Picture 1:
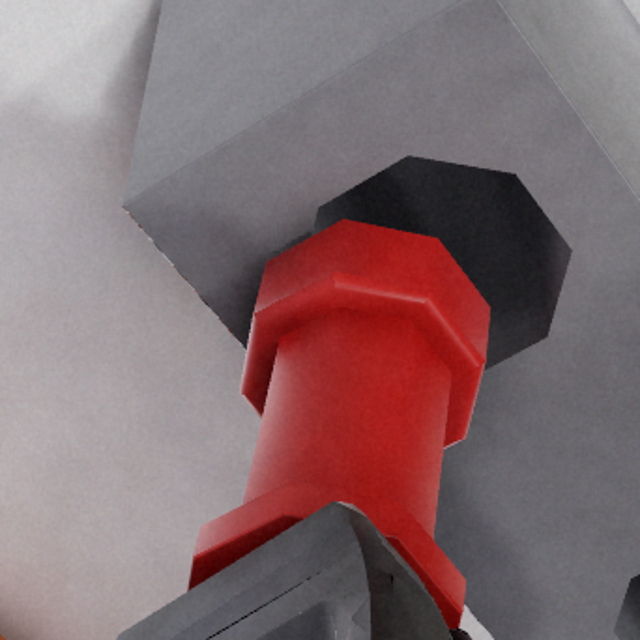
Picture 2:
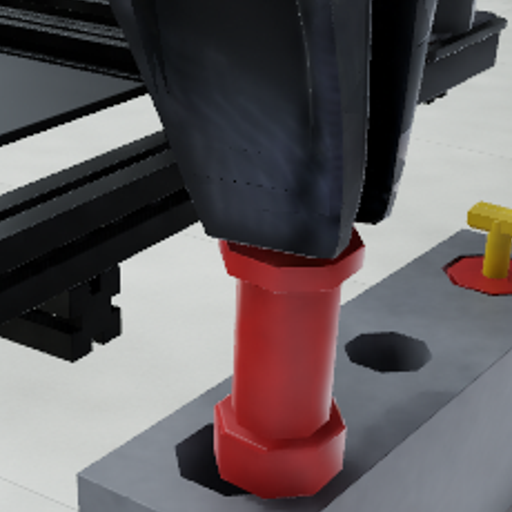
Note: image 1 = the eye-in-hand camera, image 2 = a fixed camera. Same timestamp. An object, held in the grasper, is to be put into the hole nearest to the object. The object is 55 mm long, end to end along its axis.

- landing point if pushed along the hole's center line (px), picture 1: (371, 307)
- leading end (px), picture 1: (371, 316)
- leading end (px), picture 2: (276, 463)
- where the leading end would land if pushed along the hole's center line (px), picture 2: (276, 470)
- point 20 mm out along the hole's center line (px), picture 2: (247, 345)
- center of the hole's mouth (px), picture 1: (434, 273)
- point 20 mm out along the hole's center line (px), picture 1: (438, 415)

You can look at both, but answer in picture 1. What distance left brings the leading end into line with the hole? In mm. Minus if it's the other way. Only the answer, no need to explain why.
-5.4

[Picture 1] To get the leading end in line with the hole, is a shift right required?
yes
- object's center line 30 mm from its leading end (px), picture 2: (287, 296)

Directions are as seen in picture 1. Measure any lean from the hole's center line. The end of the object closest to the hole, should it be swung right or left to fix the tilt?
It should be swung left.

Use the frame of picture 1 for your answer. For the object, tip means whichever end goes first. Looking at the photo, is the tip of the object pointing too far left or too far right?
It's pointing too far right.
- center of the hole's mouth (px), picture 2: (244, 456)
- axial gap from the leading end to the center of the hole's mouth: 1.3 mm

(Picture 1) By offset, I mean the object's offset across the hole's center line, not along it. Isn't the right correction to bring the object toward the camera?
Yes

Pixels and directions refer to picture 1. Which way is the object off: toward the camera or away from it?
Away from the camera, 3.5 mm.

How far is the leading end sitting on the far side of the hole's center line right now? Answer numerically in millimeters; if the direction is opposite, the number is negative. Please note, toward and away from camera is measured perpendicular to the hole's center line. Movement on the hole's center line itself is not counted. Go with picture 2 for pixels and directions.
-3.7

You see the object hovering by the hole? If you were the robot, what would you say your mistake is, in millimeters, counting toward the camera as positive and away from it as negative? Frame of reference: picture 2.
+3.7 mm

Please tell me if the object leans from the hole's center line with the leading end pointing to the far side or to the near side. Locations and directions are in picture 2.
far side

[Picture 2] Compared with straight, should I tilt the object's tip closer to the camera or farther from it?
Closer to the camera.
